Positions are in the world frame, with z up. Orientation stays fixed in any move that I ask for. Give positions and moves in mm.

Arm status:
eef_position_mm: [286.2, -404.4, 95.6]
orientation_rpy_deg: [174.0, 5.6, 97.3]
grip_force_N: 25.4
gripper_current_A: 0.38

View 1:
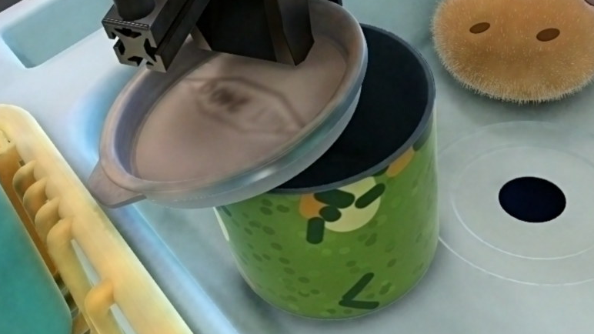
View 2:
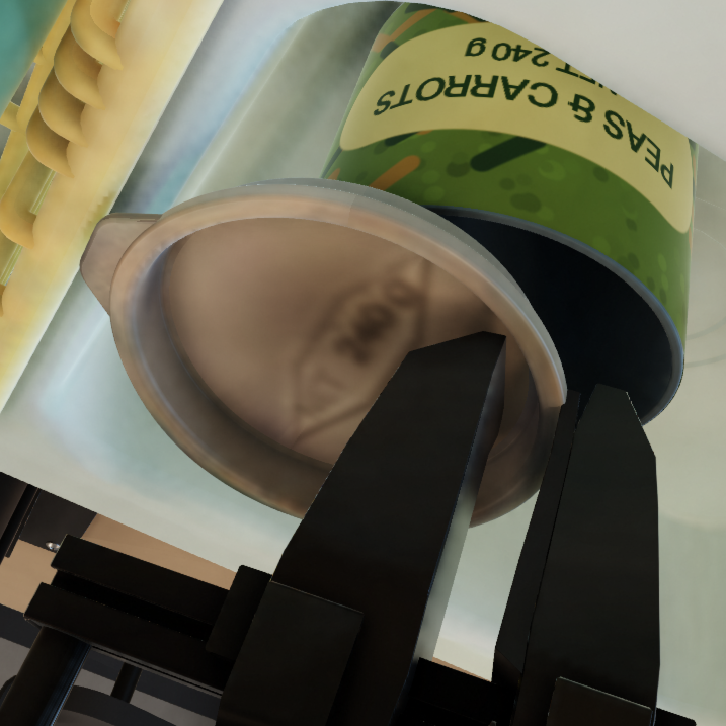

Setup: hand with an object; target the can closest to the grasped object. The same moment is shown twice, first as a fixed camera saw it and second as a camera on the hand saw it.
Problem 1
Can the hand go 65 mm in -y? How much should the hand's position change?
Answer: [0.0, -65.0, 0.0]

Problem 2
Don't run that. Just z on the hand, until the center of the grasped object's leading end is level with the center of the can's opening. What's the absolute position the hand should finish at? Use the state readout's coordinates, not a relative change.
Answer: [286.2, -404.4, 87.2]
